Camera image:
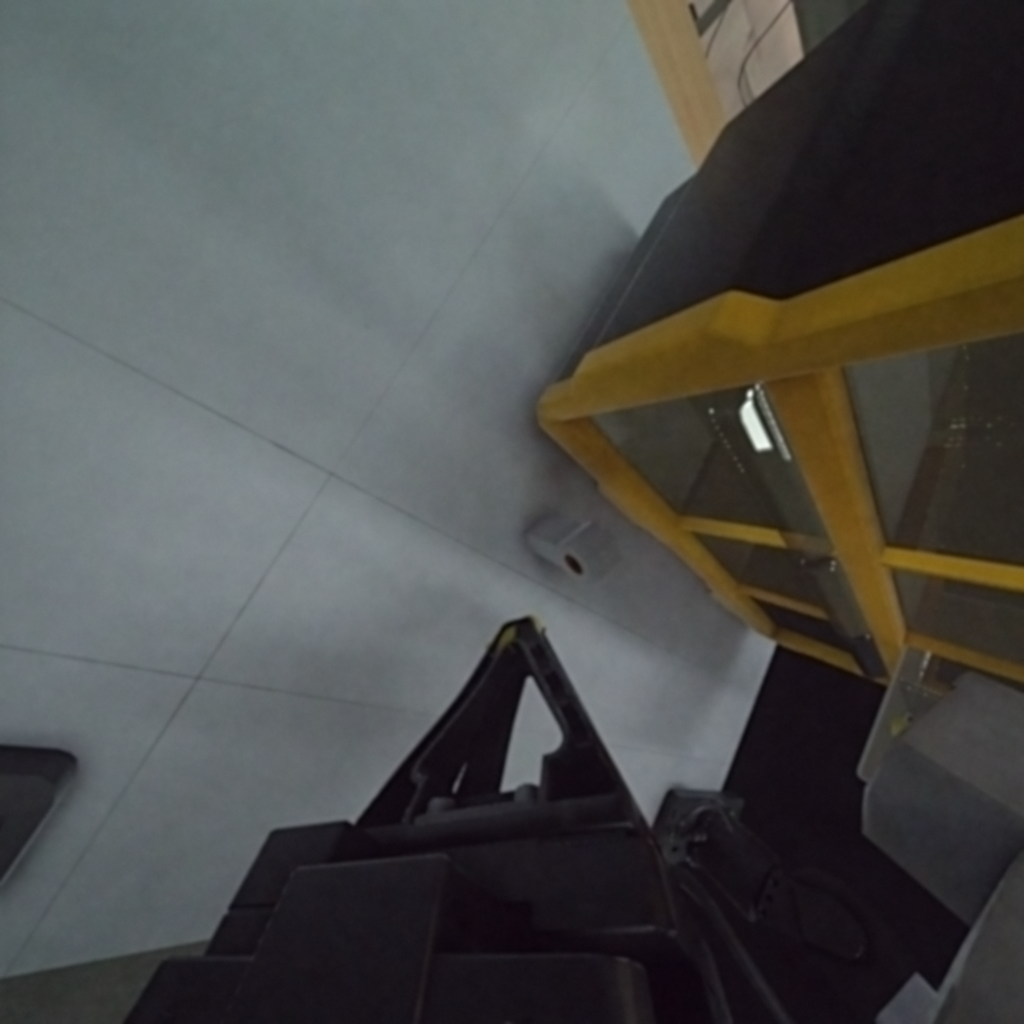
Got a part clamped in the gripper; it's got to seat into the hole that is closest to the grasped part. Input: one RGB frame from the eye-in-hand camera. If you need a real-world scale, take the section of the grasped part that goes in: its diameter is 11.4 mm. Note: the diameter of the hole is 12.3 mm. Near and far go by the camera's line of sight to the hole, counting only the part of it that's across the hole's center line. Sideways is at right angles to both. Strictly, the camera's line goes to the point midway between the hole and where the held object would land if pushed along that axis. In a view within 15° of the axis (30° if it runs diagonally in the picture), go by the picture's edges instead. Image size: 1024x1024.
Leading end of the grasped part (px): (538, 619)
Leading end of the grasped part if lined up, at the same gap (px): (524, 605)
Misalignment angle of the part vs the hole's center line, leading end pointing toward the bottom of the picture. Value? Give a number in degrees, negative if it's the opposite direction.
0
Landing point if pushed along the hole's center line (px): (588, 575)
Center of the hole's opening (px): (573, 564)
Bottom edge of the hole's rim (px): (582, 574)
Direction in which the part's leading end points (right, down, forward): [0.77, -0.54, 0.34]
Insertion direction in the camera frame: [0.77, -0.52, 0.37]
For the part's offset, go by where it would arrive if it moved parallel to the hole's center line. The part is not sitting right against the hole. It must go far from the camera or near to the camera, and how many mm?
Far from the camera, by 4.3 mm.
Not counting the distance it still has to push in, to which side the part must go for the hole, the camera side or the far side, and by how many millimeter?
To the far side, 4.3 mm.
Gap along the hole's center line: 31.7 mm
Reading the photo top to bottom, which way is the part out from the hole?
Toward the bottom
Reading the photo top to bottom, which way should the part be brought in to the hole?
Toward the top
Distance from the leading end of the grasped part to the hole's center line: 9.4 mm
